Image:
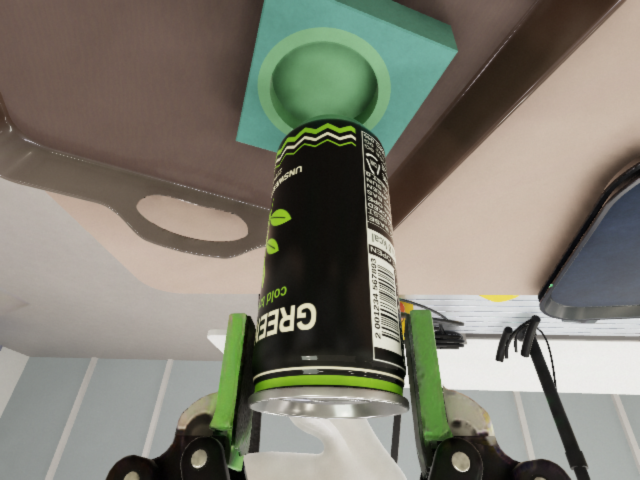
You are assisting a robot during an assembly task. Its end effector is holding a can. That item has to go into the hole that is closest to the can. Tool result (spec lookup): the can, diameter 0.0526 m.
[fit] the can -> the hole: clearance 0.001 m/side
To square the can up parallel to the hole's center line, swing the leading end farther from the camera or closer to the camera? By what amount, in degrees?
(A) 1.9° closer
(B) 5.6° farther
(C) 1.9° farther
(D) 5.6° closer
C
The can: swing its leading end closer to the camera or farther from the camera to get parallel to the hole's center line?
farther
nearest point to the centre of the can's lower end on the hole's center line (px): [321, 127]
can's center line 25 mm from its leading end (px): [330, 187]
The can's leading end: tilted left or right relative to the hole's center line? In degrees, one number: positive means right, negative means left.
-1.4
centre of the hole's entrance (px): [323, 95]
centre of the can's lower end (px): [330, 148]
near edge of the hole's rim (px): [326, 41]
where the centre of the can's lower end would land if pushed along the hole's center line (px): [332, 117]
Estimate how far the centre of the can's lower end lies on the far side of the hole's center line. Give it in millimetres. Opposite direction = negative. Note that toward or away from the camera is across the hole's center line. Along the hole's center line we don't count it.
13
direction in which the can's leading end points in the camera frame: [0.02, -0.85, 0.52]
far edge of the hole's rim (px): [322, 137]
